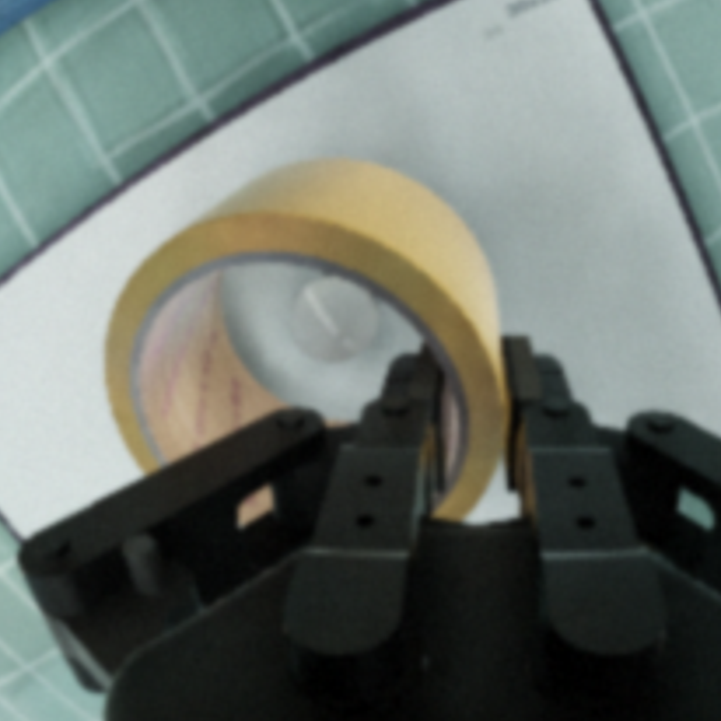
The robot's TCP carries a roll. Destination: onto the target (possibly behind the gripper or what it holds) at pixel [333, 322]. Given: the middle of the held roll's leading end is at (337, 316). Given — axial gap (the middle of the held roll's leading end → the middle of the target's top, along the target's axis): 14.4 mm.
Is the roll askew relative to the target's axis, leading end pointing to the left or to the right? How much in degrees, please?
right, 15 deg

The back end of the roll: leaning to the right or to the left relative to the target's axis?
left

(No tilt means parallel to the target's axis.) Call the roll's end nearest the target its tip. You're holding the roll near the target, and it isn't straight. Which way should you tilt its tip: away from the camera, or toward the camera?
away

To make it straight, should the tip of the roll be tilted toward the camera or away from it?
The tip should be tilted 8° away from the camera.

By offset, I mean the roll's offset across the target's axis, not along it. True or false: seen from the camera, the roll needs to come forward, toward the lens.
False

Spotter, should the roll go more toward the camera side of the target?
No

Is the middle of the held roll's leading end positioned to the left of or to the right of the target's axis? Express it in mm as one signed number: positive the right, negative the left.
1.6

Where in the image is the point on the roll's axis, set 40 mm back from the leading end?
(306, 385)

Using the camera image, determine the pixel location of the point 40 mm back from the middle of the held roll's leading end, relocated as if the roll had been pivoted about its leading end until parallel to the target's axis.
(344, 361)

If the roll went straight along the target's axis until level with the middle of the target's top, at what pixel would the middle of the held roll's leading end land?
(336, 304)
